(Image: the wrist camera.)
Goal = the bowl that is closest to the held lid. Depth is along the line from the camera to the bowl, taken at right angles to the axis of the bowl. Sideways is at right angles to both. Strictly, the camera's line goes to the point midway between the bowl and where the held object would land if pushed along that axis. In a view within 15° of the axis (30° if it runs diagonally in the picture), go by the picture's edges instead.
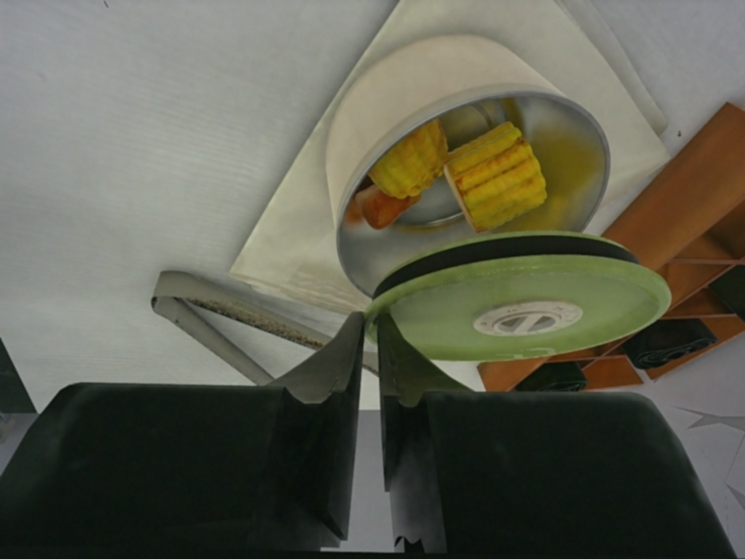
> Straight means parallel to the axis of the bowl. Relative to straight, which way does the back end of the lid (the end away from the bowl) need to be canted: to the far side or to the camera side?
Camera side
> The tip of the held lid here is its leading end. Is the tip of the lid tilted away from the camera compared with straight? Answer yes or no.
no
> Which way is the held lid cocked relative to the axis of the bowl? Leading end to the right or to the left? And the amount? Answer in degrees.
right, 16 degrees
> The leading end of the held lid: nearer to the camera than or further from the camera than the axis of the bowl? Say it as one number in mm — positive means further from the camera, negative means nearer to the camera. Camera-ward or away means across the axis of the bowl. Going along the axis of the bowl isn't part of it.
24
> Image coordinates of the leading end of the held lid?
[492, 297]
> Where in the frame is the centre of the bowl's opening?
[469, 231]
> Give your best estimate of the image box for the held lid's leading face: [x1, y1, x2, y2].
[373, 229, 636, 332]
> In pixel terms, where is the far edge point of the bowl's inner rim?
[498, 290]
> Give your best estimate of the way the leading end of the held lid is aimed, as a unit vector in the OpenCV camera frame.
[0.01, -0.90, 0.44]
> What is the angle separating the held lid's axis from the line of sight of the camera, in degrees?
68 degrees
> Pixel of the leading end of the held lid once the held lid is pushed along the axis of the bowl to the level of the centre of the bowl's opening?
[476, 263]
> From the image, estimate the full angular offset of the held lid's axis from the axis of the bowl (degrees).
17 degrees
